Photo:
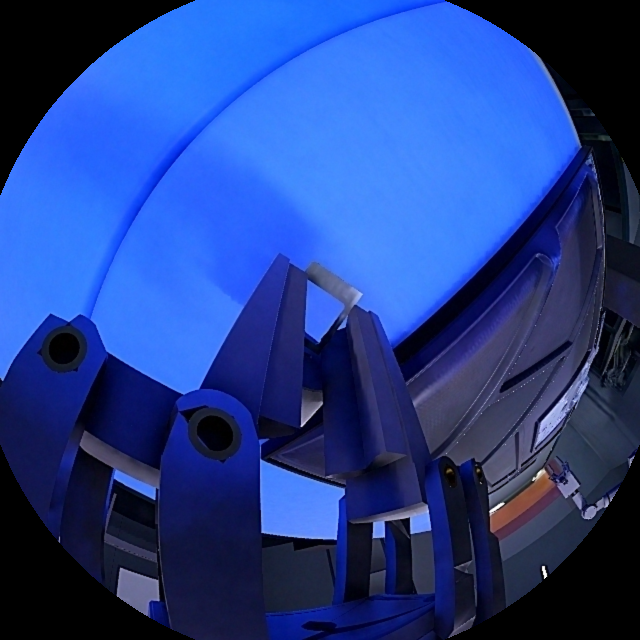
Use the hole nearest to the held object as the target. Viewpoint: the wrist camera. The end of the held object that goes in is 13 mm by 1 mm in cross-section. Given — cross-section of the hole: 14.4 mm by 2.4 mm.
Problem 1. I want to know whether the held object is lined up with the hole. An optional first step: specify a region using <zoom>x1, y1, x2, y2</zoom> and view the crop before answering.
<zoom>260, 260, 390, 390</zoom>
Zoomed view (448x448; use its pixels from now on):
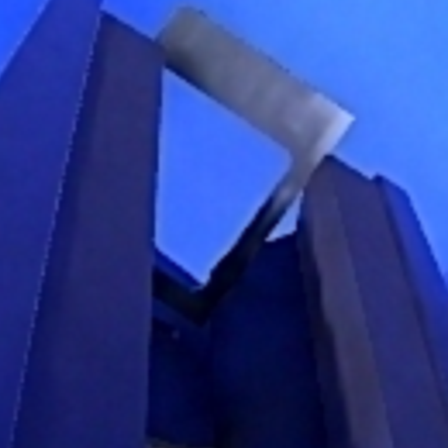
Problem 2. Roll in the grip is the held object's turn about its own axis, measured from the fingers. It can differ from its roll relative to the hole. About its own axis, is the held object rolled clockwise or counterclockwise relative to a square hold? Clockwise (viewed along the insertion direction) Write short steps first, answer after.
Across its leading end, its midline runs from (106, 262) to (201, 326)
Square in the fingers, that would run from (105, 270) to (201, 318)
So it's rolled about 19° clockwise
Answer: clockwise
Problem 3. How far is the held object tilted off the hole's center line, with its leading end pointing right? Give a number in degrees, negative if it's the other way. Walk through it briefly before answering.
Leading end at (154, 295)
20 mm back along its center line: (255, 150)
If it were straight, that would be at (254, 152)
The difference has a component of 0.1 px right
At about 9.44 px/mm, that's 0.1 / 9.44 = 0.0 mm
Its back end leans asin(0.0 / 20) = 0° that way
Answer: 0
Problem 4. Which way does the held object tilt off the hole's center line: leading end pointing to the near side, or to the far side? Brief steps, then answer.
Leading end at (154, 295)
20 mm back along its center line: (255, 150)
If it were straight, that would be at (254, 152)
The difference has a component of 2.0 px to the far side
At about 1.93 px/mm, that's 2.0 / 1.93 = 1.0 mm
Its back end leans asin(1.0 / 20) = 3° that way, so its leading end points to the near side
Answer: near side
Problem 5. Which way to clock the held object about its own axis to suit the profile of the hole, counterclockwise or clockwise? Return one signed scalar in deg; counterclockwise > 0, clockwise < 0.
18
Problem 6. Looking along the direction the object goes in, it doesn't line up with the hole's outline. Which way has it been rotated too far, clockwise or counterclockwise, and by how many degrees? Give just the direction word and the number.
clockwise 18
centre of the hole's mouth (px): (123, 308)
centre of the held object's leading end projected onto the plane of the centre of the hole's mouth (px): (143, 310)
